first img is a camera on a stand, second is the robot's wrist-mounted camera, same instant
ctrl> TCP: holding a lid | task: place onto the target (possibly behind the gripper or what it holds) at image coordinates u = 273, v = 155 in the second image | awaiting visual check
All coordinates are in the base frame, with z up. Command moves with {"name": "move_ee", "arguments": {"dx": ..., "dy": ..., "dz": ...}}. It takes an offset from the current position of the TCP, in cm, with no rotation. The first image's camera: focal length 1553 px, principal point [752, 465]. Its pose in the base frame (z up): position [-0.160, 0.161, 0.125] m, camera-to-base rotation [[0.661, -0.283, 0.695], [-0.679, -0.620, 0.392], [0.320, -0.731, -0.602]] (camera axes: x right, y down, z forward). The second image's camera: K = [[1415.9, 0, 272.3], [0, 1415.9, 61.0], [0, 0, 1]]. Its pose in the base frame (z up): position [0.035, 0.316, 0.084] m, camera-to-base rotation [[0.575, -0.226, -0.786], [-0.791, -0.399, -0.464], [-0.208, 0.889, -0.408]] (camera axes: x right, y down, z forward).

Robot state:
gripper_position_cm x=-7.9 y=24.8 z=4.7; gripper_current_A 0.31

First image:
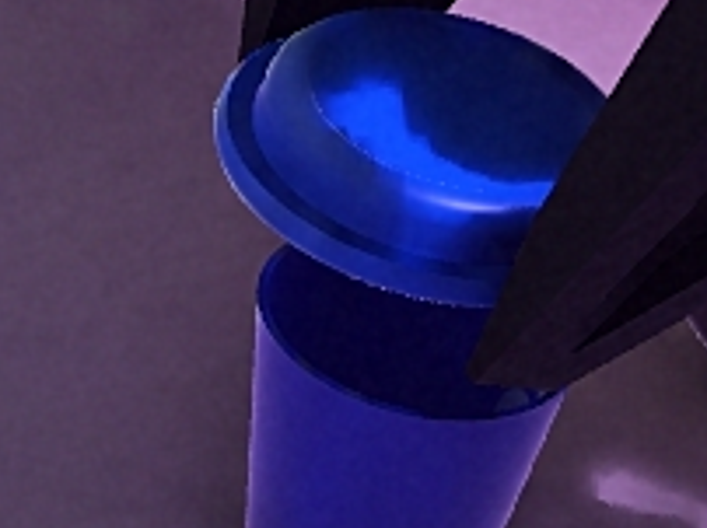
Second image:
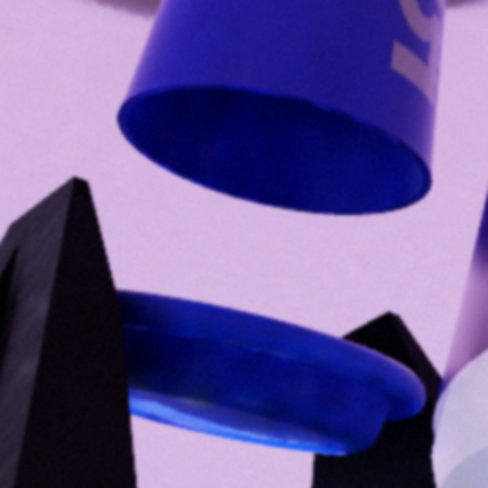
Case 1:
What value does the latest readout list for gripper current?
0.31 A
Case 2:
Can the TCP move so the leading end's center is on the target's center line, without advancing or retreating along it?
{"name": "move_ee", "arguments": {"dx": 0.3, "dy": 0.1, "dz": 0.0}}
